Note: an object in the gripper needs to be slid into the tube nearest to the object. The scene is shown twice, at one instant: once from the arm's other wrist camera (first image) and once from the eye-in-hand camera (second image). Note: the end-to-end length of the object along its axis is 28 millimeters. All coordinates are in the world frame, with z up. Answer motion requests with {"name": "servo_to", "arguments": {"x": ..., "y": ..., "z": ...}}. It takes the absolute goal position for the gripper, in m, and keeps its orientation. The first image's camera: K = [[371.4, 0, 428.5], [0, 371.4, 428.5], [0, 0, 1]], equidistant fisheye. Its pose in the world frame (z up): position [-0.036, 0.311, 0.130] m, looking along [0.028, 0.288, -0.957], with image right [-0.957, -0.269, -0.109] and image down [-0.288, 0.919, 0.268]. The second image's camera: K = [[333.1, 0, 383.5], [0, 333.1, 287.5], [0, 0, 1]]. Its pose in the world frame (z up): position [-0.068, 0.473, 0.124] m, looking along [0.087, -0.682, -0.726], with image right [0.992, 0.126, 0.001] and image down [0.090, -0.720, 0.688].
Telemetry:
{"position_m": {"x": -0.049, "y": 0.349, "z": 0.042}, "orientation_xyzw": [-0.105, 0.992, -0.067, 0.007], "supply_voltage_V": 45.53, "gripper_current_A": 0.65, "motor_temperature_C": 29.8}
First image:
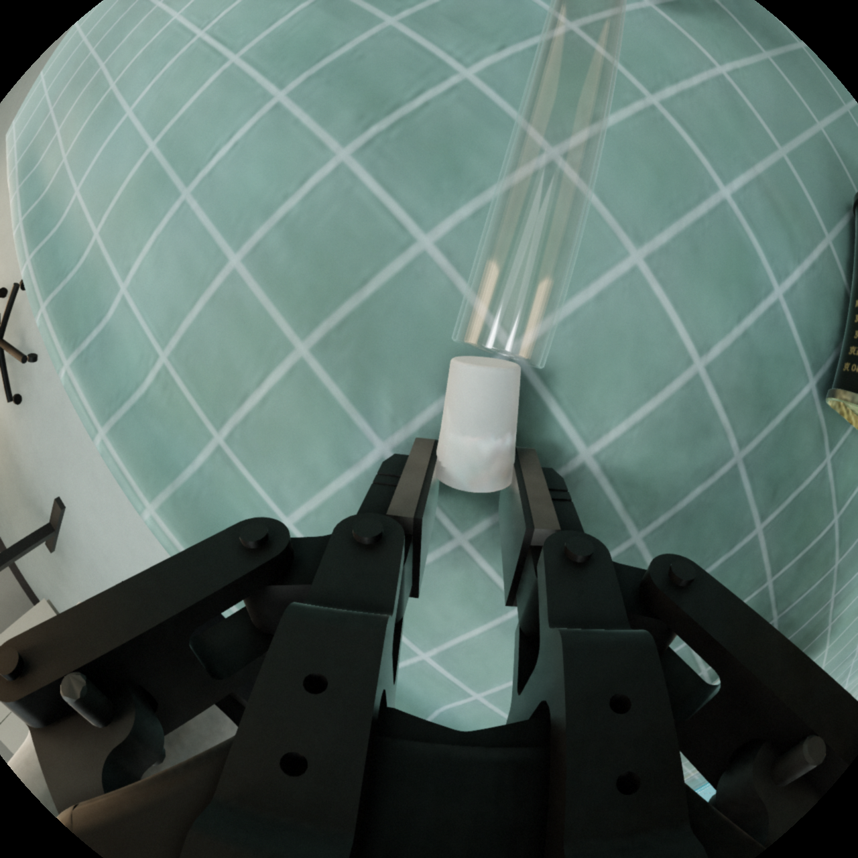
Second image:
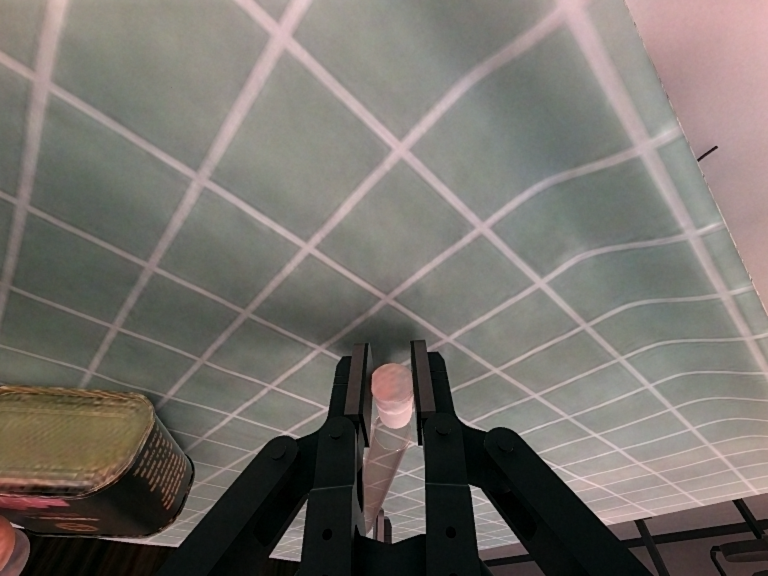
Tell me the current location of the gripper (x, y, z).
{"x": -0.049, "y": 0.349, "z": 0.042}

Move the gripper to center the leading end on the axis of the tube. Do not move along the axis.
{"name": "servo_to", "arguments": {"x": -0.050, "y": 0.349, "z": 0.049}}
